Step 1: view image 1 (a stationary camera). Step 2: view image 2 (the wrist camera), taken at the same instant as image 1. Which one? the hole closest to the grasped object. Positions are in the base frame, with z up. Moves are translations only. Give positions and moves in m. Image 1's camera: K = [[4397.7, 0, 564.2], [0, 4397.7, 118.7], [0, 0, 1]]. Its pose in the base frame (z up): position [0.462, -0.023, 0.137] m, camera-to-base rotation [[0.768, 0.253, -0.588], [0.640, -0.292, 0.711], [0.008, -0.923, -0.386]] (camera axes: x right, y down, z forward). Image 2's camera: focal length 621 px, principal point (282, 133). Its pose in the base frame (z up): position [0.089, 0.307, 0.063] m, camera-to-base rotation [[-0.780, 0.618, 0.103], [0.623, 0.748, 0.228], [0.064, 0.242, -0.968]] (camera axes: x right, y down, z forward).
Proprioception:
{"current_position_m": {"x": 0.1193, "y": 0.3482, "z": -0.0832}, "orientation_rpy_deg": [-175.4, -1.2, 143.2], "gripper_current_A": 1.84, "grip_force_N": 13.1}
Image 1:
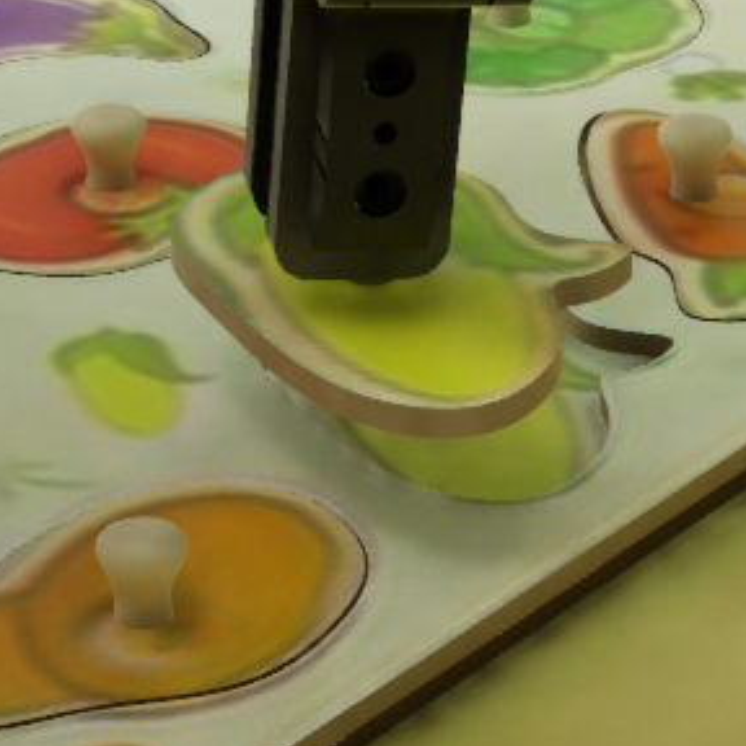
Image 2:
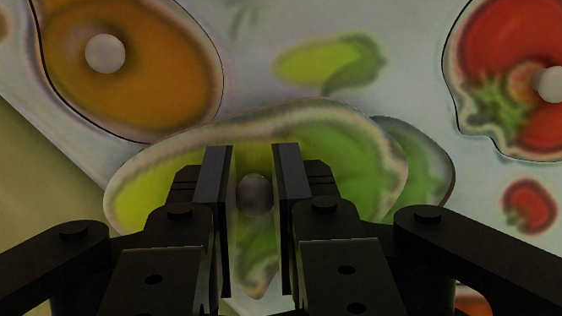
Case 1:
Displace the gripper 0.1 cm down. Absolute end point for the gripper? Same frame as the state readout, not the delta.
{"x": 0.1193, "y": 0.3482, "z": -0.0842}
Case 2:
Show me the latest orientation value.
[-175.4, -1.2, 143.2]
